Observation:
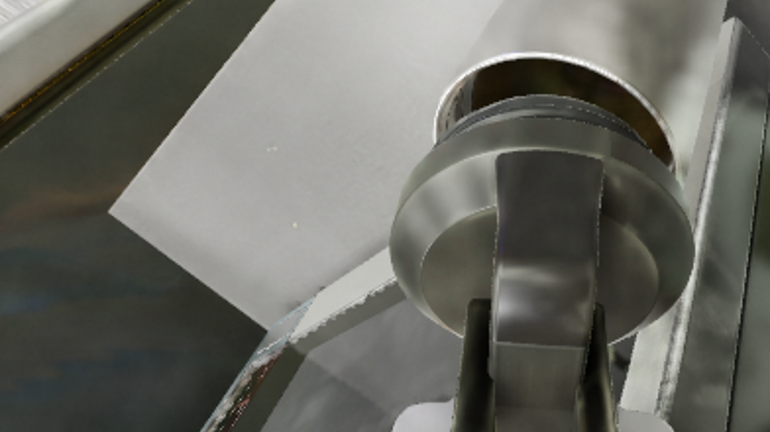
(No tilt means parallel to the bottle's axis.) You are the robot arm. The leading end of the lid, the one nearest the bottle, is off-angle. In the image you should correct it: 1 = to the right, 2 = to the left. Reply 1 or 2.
1
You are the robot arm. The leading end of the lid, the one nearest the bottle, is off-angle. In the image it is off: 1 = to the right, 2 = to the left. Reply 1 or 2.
2
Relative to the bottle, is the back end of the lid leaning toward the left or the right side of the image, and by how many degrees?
Toward the right side, 14 degrees
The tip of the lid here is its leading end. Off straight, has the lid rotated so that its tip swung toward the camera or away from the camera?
Away from the camera
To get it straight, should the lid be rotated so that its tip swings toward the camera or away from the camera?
Toward the camera
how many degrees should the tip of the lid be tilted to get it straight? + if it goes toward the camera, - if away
+4°
